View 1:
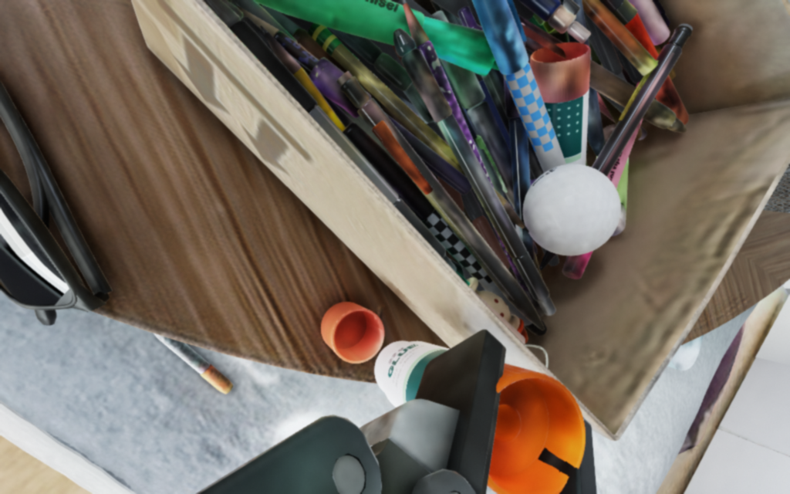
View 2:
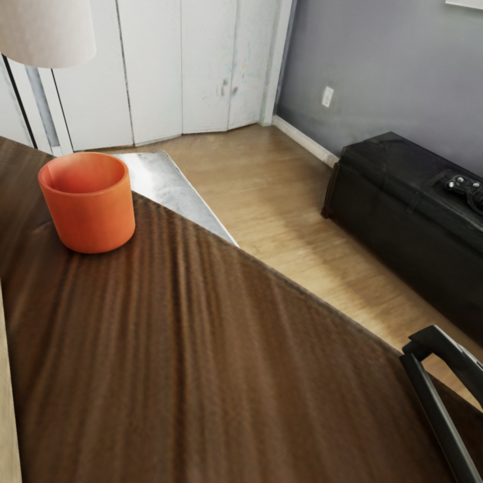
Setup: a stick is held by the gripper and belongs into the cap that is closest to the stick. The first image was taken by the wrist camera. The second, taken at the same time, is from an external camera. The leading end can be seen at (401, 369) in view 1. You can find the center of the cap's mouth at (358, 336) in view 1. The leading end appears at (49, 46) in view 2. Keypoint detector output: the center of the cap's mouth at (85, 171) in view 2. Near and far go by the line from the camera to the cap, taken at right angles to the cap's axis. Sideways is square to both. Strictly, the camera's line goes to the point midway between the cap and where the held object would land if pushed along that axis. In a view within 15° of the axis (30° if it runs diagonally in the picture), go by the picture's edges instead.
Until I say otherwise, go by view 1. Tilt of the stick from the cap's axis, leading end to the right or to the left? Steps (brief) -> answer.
Leading end at (401, 369)
50 mm back along its center line: (446, 392)
If it were straight, that would be at (464, 414)
The difference has a component of 16.9 px to the left
At about 2.84 px/mm, that's 16.9 / 2.84 = 6.0 mm
Its rear end leans asin(6.0 / 50) = 7° that way, so its leading end points to the right
Final answer: Right
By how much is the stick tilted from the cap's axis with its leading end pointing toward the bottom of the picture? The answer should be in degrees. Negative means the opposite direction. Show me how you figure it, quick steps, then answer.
Leading end at (401, 369)
50 mm back along its center line: (446, 392)
If it were straight, that would be at (464, 414)
The difference has a component of 23.7 px toward the top of the picture
At about 3.17 px/mm, that's 23.7 / 3.17 = 7.5 mm
Its rear end leans asin(7.5 / 50) = 9° that way, so its leading end points toward the bottom of the picture
Final answer: 9
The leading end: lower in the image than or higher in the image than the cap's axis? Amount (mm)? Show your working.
Leading end at (401, 369), cap at (358, 336)
Gap along the axis ≈ 32.1 mm
Pushed straight in, it lands at (375, 350)
Its miss has a component of 16.2 px toward the bottom of the picture
Scale that way ≈ 2.07 px/mm
Offset = 16.2 / 2.07 = 7.8 mm
Final answer: Lower, 7.8 mm
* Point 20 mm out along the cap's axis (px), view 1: (372, 345)
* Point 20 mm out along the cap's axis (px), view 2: (70, 108)
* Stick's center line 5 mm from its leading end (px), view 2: (43, 25)
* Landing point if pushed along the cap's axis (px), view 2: (76, 154)
